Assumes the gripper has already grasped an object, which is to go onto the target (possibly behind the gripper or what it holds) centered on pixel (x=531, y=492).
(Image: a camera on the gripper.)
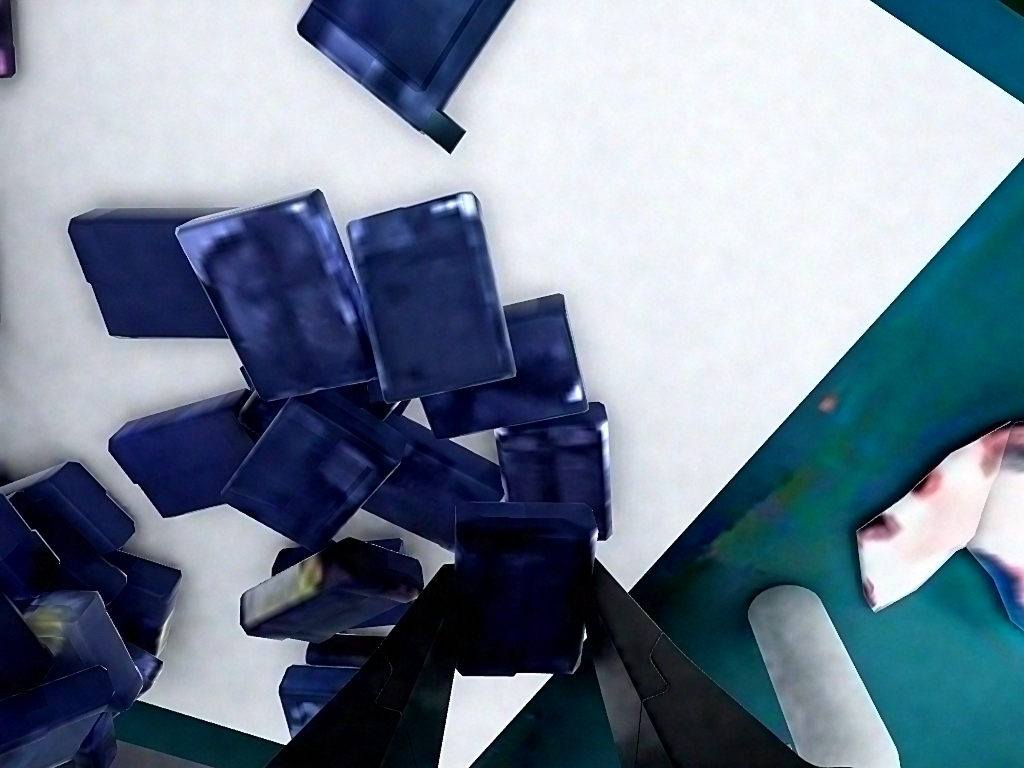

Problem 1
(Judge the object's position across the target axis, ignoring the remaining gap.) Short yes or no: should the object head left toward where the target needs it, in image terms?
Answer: No
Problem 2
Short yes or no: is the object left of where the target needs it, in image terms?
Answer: Yes
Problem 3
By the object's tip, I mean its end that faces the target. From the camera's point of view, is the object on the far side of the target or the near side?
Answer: The far side
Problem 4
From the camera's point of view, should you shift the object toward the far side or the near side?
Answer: The near side
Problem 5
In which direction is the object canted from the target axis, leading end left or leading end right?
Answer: Left
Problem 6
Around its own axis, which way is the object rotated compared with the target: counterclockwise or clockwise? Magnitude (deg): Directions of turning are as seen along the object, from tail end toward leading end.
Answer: 9.4° clockwise
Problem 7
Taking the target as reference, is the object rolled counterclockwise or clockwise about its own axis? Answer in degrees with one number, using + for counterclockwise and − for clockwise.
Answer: -9.4
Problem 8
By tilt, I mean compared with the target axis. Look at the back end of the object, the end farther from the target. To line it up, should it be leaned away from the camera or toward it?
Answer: Away
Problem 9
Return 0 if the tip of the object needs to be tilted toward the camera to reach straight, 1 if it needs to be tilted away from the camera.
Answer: 0
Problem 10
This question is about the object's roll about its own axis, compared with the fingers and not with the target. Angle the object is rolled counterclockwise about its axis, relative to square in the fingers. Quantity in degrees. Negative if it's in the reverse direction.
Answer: -6.2
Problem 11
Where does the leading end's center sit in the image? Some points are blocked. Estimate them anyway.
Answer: [517, 572]
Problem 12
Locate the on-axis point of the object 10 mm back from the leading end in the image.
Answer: [520, 600]
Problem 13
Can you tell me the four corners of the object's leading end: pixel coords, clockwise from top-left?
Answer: [455, 498], [588, 500], [572, 636], [453, 636]
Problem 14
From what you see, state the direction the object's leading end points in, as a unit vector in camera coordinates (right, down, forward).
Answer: [-0.05, -0.41, 0.91]
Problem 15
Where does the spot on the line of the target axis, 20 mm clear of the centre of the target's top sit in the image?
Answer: [530, 539]
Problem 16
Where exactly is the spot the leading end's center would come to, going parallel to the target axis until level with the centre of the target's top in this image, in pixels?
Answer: [521, 497]
